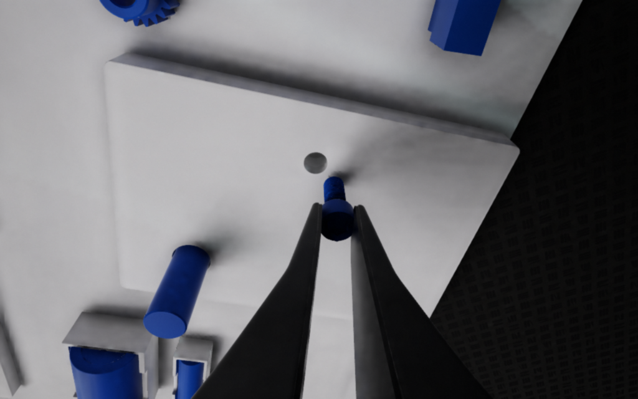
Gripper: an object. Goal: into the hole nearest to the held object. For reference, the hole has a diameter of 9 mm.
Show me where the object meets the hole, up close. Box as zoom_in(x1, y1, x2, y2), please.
zoom_in(260, 120, 390, 250)
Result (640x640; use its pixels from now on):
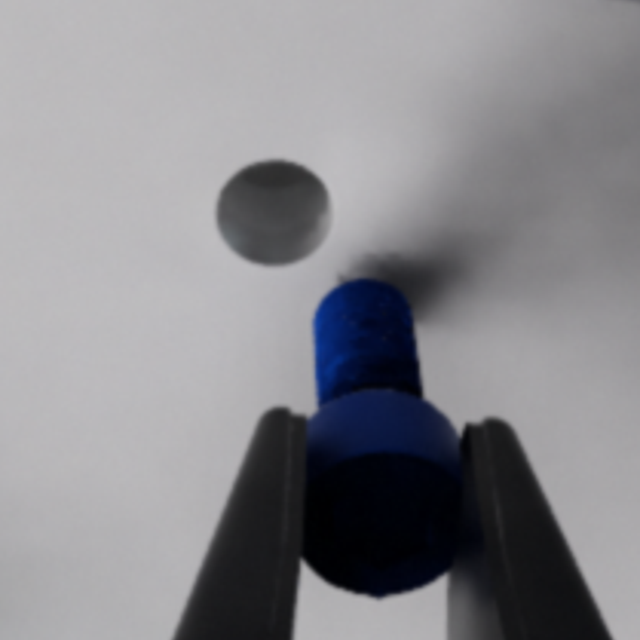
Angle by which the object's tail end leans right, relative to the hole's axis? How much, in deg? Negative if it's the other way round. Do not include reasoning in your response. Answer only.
0
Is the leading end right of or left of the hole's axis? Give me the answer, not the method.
Right
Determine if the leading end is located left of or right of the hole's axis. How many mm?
Right, 6.4 mm
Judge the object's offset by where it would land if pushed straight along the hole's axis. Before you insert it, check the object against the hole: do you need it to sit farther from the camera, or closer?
Closer
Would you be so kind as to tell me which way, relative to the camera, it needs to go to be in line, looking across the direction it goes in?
Toward the camera
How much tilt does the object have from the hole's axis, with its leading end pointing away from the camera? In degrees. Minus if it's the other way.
0
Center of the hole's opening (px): (275, 214)
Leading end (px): (362, 318)
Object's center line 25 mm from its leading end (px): (380, 502)
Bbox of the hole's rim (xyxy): [217, 161, 332, 265]
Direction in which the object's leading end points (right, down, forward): [-0.02, -0.54, 0.84]
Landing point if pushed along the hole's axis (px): (361, 308)
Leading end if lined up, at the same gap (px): (275, 224)
